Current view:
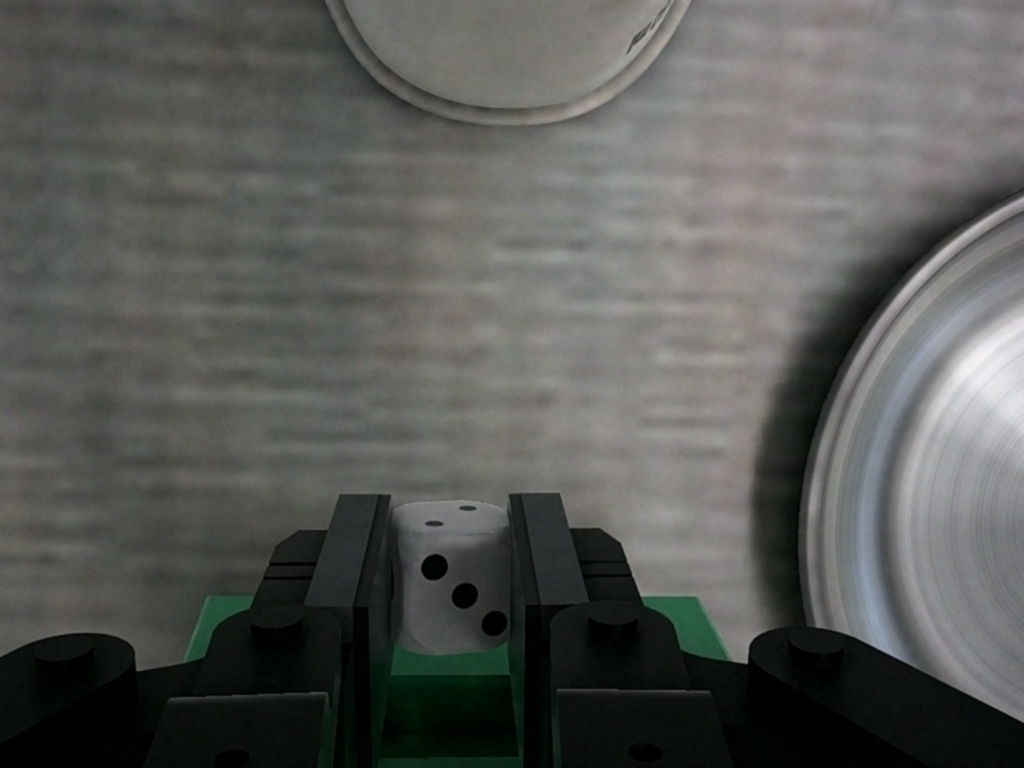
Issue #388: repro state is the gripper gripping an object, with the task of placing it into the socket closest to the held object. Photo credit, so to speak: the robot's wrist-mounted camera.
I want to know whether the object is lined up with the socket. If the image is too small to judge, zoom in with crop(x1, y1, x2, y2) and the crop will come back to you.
crop(280, 348, 700, 768)
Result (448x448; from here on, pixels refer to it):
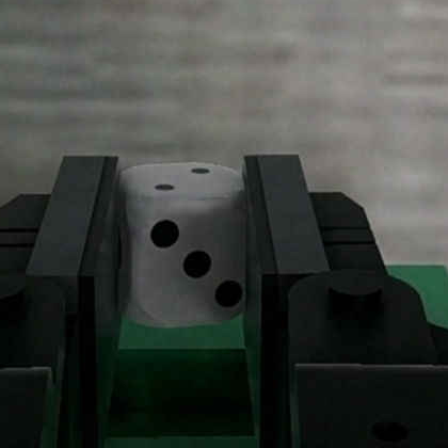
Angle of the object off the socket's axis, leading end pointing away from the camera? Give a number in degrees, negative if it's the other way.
-4
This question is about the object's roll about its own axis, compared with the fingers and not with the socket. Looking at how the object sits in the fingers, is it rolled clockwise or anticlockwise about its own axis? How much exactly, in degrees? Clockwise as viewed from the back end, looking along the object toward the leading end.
14° anticlockwise
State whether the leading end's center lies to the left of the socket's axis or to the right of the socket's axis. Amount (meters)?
0.000 m
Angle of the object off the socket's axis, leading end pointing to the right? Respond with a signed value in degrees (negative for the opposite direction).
0
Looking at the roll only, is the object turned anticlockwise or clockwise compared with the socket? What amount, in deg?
12° anticlockwise
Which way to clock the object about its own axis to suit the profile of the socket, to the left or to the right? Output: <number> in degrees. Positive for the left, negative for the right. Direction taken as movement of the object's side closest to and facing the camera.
12
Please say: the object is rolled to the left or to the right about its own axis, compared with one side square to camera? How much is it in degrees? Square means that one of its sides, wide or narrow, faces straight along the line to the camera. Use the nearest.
14° right
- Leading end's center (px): (179, 303)
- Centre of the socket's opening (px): (180, 389)
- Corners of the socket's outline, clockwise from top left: (96, 349), (257, 348), (273, 435), (91, 437)
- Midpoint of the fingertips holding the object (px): (181, 252)
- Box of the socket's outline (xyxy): [91, 348, 273, 437]
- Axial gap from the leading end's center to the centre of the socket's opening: 0.012 m
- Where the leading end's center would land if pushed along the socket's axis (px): (176, 392)
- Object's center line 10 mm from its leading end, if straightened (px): (181, 228)
